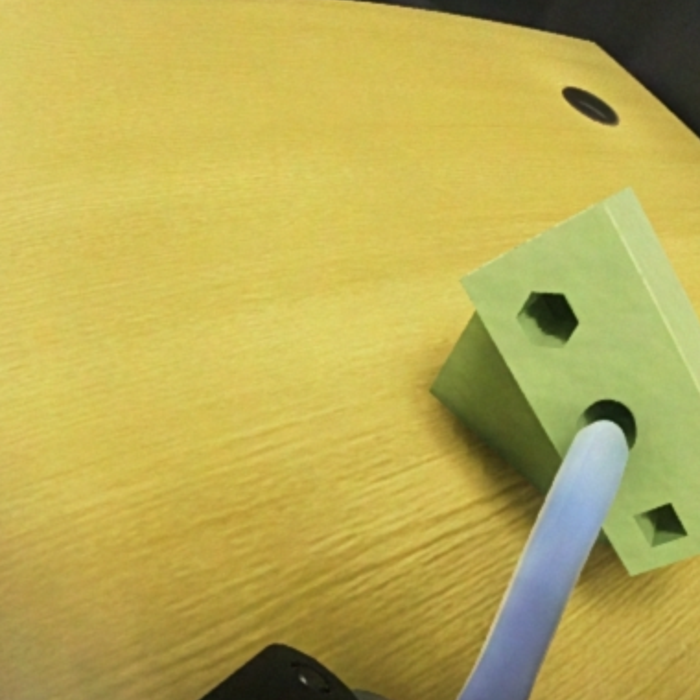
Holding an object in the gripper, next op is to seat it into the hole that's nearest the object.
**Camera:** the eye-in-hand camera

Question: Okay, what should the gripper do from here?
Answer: Swing the object's rear end 8° toward the camera, pivoting on its leading end. Move the object 2 mm away from the camera. Then push it straight in.
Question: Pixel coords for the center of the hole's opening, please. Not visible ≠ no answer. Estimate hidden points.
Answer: (607,428)
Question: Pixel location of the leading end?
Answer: (604,439)
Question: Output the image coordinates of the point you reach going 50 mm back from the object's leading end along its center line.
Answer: (549,572)
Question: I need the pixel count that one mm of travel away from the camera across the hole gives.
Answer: 3.2
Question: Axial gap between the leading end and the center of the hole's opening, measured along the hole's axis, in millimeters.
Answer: 11 mm
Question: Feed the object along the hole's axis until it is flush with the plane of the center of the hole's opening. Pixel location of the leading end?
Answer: (612,422)
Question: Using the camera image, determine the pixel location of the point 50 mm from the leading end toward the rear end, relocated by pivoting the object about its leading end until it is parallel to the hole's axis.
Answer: (558,550)
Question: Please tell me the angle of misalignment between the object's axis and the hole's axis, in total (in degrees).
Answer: 8°
